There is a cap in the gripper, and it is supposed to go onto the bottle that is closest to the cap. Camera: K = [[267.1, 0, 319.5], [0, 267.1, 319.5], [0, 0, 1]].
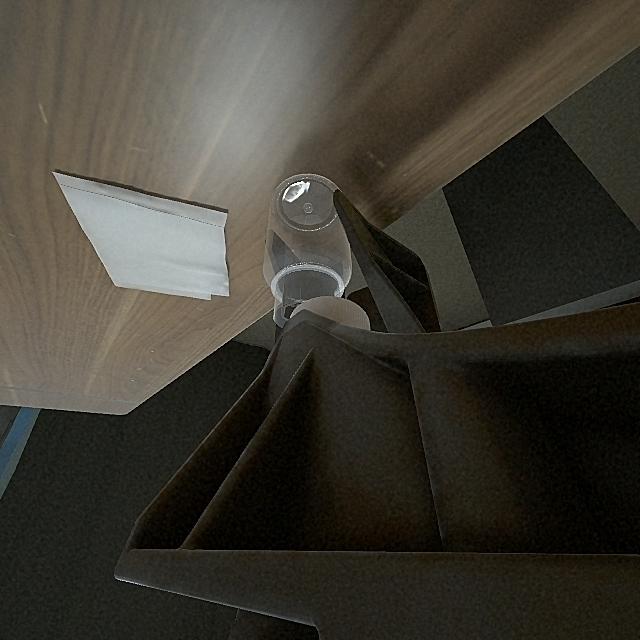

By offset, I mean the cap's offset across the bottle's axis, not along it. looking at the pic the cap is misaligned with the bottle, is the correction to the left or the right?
to the left
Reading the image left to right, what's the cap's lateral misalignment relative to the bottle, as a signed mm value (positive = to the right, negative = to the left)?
+10.0 mm
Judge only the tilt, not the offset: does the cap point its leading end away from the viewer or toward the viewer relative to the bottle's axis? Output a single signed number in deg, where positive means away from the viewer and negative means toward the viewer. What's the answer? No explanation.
16
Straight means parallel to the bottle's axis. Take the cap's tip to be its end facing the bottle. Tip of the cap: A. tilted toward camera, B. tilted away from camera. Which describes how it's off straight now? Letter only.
B
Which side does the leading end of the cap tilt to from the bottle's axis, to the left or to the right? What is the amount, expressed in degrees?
right, 4 deg
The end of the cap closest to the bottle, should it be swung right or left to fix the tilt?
It should be swung left.
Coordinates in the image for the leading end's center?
[329, 326]
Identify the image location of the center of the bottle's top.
[307, 314]
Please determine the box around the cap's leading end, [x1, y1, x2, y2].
[289, 295, 369, 351]
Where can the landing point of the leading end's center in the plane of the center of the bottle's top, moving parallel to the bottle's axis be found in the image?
[328, 313]
